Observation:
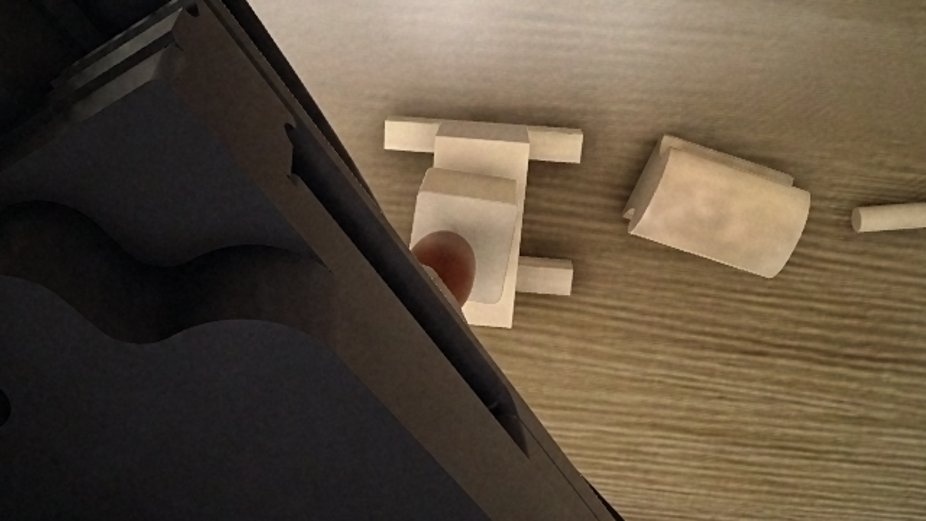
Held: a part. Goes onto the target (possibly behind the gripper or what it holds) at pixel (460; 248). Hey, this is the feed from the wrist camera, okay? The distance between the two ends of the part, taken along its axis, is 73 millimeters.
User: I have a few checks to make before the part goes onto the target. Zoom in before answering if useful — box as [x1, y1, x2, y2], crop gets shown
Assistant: [270, 80, 560, 370]
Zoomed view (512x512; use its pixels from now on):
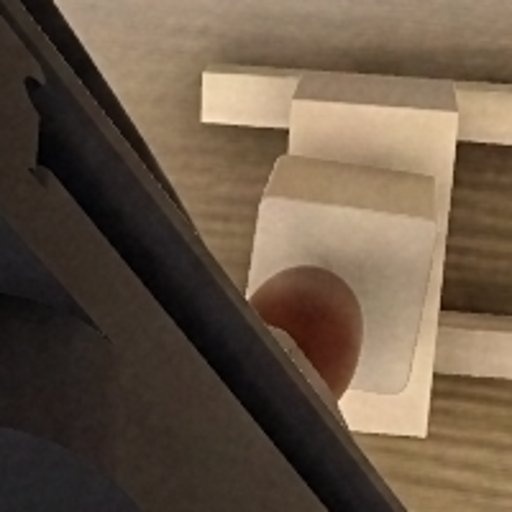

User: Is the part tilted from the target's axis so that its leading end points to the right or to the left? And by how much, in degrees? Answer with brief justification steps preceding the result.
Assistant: Leading end at (308,314)
10 mm back along its center line: (301,332)
If it were straight, that would be at (304,337)
The difference has a component of 3.5 px to the left
At about 6.63 px/mm, that's 3.5 / 6.63 = 0.5 mm
Its rear end leans asin(0.5 / 10) = 3° that way, so its leading end points to the right
So: 3 degrees right

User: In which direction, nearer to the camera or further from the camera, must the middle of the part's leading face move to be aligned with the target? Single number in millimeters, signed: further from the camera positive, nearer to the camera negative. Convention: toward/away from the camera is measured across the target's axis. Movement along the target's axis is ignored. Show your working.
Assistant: Leading end at (308,314), target at (335,297)
Gap along the axis ≈ 1.8 mm
Pushed straight on, it lands at (309,310)
Its miss has a component of 17.2 px further from the camera
Scale that way ≈ 5.92 px/mm
Offset = 17.2 / 5.92 = 2.9 mm
So: -2.9
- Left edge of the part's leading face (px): (256,304)
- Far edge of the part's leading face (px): (299,364)
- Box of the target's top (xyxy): [235, 191, 440, 399]
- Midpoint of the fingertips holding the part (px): (220,401)
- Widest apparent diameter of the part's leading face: 106 px
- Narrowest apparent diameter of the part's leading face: 101 px
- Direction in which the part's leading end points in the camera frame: [0.09, -0.27, 0.96]
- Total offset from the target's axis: 4.7 mm
